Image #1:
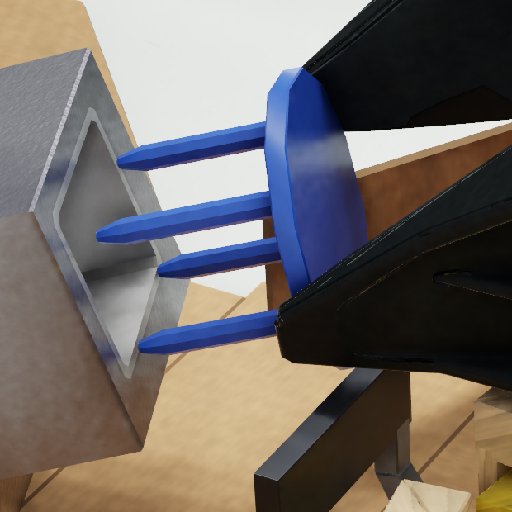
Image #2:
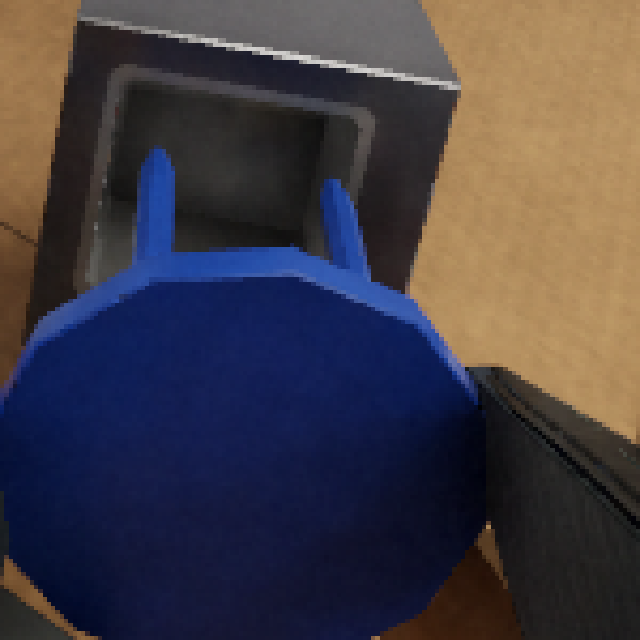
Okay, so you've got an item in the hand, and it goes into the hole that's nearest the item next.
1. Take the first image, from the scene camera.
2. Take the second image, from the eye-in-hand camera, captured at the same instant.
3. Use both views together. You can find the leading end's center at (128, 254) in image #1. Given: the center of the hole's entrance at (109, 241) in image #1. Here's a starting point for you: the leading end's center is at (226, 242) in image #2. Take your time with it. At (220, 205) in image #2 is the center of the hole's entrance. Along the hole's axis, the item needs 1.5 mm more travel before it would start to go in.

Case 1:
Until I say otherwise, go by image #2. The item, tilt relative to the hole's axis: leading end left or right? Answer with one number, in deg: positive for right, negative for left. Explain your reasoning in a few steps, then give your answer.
Leading end at (226, 242)
30 mm back along its center line: (235, 422)
If it were straight, that would be at (228, 407)
The difference has a component of 6.4 px right
At about 9.02 px/mm, that's 6.4 / 9.02 = 0.7 mm
Its back end leans asin(0.7 / 30) = 1° that way, so its leading end points left
Answer: -1
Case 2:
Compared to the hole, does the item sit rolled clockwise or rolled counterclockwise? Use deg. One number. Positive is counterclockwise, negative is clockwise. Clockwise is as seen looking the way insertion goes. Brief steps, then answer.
Across its leading end, its midline runs from (132, 226) to (320, 258)
Matched to the hole, that would run from (132, 227) to (321, 257)
So it's rolled about 1° clockwise
Answer: -1
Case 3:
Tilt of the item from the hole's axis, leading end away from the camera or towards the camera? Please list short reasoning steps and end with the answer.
If it were straight, the item would be seen about 34° from end-on
It's seen about 38° from end-on
Its back end leans 38 - 34 = 4° away from the camera, so its leading end points towards the camera
Answer: towards
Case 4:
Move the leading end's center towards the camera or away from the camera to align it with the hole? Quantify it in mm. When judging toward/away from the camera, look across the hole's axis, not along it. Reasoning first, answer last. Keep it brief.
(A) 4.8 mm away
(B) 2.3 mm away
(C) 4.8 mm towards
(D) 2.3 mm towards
Image #2: leading end at (226, 242), hole at (220, 205)
Image #1: leading end at (128, 254), hole at (109, 241)
Let g be the gap along the axis, d the offset away from image #2's camera, and s the offset to the right in image #2
s ≈ 0.9 mm
In image #2 it looks 4.8 mm out along the axis: 0.54 g + 0.84 d = 4.8
In image #1 it looks 2.7 mm out along the axis: 0.94 g + 0.24 d + 0.26 s = 2.7
Solving: g = 1.4 mm, d = 4.8 mm
Answer: C
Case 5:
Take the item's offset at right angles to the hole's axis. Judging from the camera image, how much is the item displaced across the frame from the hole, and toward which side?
0.9 mm toward the right
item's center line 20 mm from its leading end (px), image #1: (234, 234)
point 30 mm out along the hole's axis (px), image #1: (266, 207)
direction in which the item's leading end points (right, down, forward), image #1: [-0.95, 0.18, 0.25]
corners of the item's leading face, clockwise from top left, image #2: (149, 143), (343, 177), (299, 336), (115, 305)
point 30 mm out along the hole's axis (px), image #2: (220, 360)
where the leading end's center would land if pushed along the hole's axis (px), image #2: (226, 236)
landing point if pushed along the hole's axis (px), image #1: (120, 256)
